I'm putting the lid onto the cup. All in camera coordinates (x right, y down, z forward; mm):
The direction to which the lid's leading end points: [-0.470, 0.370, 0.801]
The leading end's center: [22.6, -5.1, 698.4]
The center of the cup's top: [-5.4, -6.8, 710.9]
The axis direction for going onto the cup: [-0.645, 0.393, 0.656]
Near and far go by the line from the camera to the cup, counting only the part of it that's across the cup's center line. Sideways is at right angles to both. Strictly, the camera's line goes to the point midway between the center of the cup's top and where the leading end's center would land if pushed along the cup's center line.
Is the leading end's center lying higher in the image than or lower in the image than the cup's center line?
lower
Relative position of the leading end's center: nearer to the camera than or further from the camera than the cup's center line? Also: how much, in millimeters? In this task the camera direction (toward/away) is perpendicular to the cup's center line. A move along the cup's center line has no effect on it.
further, 6 mm
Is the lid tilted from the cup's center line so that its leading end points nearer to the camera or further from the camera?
further
